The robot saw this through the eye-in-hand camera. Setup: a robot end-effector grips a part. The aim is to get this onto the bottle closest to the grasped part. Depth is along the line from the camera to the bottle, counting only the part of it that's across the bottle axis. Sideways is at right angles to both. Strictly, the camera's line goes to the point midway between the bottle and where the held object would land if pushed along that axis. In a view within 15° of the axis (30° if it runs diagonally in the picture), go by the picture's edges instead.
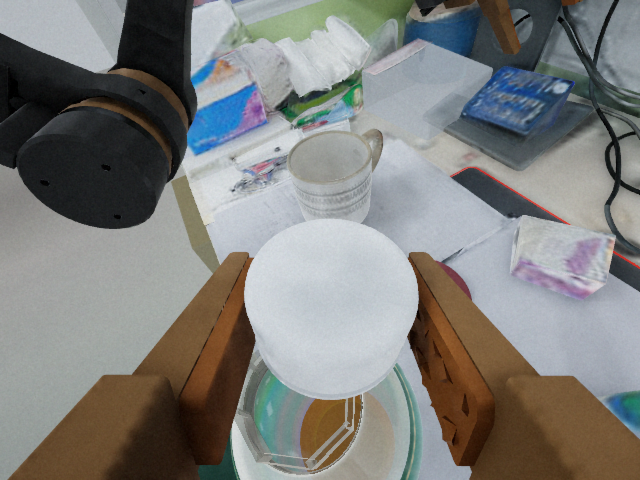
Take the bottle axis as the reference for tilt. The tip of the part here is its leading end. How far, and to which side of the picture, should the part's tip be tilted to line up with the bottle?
8° to the right
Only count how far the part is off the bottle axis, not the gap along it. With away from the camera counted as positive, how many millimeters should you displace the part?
-7 mm
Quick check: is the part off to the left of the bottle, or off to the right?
It's off to the right.
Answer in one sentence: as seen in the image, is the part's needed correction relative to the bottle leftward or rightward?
Its needed correction is leftward.
